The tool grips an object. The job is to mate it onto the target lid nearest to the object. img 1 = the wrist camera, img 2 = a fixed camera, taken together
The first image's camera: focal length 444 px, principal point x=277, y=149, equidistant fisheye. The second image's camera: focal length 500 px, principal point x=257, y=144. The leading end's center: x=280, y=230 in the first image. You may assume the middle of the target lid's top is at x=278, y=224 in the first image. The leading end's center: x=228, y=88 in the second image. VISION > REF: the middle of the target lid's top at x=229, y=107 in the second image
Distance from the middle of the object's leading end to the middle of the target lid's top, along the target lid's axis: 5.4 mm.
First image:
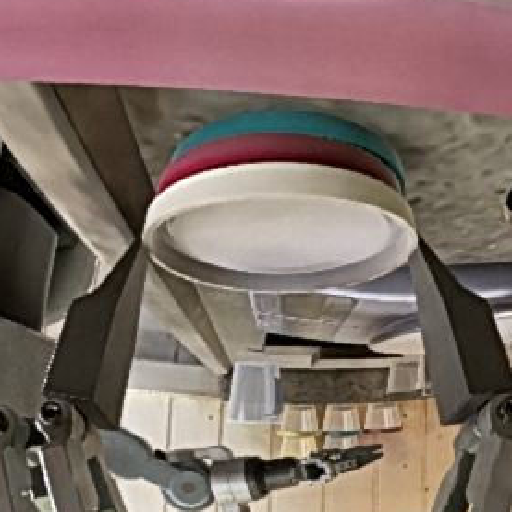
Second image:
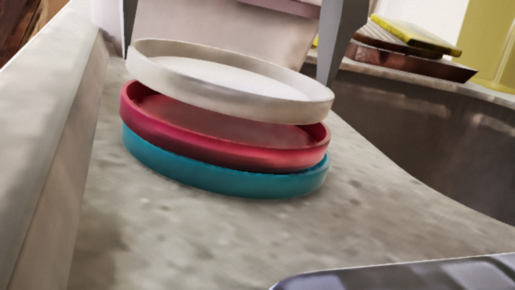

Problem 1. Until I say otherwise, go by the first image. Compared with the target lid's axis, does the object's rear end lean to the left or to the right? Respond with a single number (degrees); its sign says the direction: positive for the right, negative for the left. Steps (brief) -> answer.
Leading end at x=280, y=230
10 mm back along its center line: x=280, y=261
If it were straight, that would be at x=279, y=261
The difference has a component of 0.9 px to the right
At about 3.38 px/mm, that's 0.9 / 3.38 = 0.3 mm
Its rear end leans asin(0.3 / 10) = 2° that way, so its leading end points to the left
Final answer: 2

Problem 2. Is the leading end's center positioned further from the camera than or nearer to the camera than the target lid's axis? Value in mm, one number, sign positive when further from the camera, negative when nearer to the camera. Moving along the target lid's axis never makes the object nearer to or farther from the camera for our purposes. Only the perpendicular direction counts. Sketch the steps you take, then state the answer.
The first image: leading end at x=280, y=230, target lid at x=278, y=224
The second image: leading end at x=228, y=88, target lid at x=229, y=107
Let g be the gap along the axis, d the offset away from the first image's camera, and s the offset to the right in the first image
s ≈ 0.5 mm
In the first image it looks 1.9 mm out along the axis: 0.92 g + 0.4 d = 1.9
In the second image it looks 7.1 mm out along the axis: 0.97 g - 0.25 d + 0.07 s = 7.1
Solving: g = 5.3 mm, d = -7.5 mm
Final answer: -7.5

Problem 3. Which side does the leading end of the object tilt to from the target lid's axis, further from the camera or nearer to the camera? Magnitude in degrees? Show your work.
If it were straight, the object would be seen about 67° from end-on
It's seen about 67° from end-on
Its rear end leans 67 - 67 = 0°
Final answer: 0°

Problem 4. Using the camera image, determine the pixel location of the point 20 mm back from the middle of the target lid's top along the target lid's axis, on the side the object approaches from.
x=277, y=282

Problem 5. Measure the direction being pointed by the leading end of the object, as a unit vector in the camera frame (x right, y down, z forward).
[0.00, -0.83, 0.56]

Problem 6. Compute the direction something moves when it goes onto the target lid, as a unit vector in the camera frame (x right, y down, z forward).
[0.03, -0.84, 0.55]

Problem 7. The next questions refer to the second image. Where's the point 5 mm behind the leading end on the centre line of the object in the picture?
x=231, y=76

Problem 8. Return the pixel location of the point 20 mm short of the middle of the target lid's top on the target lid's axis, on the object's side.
x=240, y=56

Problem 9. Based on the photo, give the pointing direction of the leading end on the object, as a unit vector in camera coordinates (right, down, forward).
[-0.25, 0.92, 0.30]

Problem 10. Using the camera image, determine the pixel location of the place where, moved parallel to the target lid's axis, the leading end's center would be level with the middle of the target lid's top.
x=225, y=101

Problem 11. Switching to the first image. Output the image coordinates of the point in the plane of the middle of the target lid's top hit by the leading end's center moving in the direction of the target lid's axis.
x=280, y=214

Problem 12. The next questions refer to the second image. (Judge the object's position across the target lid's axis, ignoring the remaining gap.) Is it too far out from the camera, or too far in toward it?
Too far out from the camera, 7.4 mm.
